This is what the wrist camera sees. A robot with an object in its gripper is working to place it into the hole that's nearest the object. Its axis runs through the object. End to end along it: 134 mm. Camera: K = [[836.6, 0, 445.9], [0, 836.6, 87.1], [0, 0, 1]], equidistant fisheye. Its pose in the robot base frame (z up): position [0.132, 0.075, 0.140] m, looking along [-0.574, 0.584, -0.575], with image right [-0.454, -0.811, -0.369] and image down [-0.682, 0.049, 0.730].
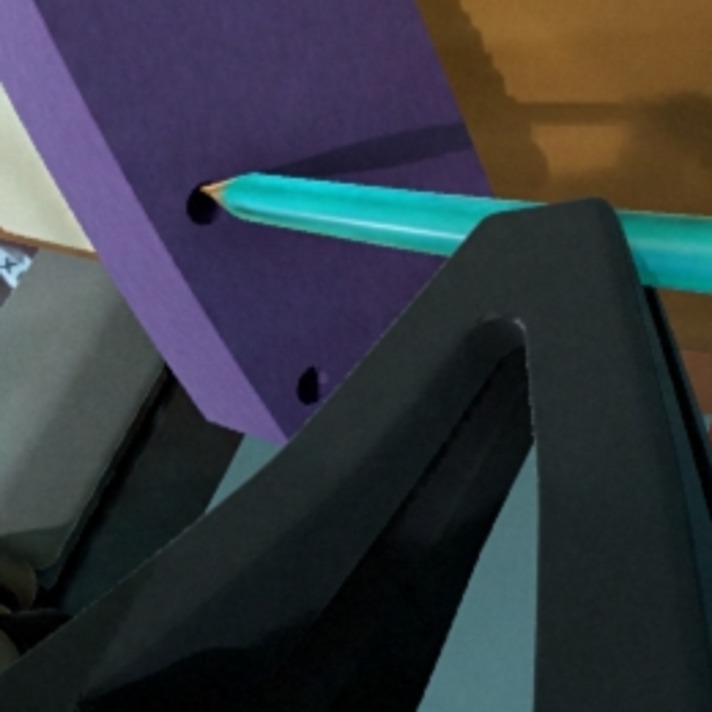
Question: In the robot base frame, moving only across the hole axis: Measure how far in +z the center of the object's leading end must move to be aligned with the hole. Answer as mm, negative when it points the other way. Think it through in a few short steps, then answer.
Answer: Move down in the image ≈ 2.4 mm, along [-0.60, -0.03, 0.80]
Move away from the camera ≈ 1.6 mm, along [-0.80, -0.04, -0.60]
z: 2.4 × 0.8 + 1.6 × -0.6 = 1.0 mm
Answer: 1.0

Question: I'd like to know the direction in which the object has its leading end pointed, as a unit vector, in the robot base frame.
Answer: [-0.06, 0.99, -0.11]

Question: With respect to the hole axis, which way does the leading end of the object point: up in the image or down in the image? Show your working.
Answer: Leading end at (202, 188)
50 mm back along its center line: (416, 220)
If it were straight, that would be at (437, 188)
The difference has a component of 31.5 px down in the image
At about 8.15 px/mm, that's 31.5 / 8.15 = 3.9 mm
Its tail end leans asin(3.9 / 50) = 4° that way, so its leading end points up in the image
Answer: up

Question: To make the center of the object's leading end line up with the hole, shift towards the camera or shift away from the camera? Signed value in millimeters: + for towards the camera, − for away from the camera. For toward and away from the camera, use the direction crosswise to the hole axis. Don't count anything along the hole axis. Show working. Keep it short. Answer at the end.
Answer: Leading end at (202, 188), hole at (206, 203)
Gap along the axis ≈ 1.1 mm
Pushed straight in, it lands at (198, 188)
Its miss has a component of 7.8 px towards the camera
Scale that way ≈ 4.82 px/mm
Offset = 7.8 / 4.82 = 1.6 mm
Answer: -1.6

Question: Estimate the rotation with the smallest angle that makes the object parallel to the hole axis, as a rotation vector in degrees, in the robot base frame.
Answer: [6, 0, -1]

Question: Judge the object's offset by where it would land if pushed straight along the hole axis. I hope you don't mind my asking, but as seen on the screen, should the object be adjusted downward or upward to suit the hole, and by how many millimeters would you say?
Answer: Downward, 2.4 mm

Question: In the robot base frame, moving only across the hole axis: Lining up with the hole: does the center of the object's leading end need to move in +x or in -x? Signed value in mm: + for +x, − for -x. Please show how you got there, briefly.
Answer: Move down in the image ≈ 2.4 mm, along [-0.60, -0.03, 0.80]
Move away from the camera ≈ 1.6 mm, along [-0.80, -0.04, -0.60]
x: 2.4 × -0.6 + 1.6 × -0.8 = -2.7 mm
Answer: -2.7

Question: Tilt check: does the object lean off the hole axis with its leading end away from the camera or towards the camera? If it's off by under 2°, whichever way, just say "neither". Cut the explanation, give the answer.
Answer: away

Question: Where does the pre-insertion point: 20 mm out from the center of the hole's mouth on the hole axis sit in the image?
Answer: (283, 205)

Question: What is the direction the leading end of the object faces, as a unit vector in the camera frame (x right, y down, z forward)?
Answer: [-0.74, 0.01, 0.68]
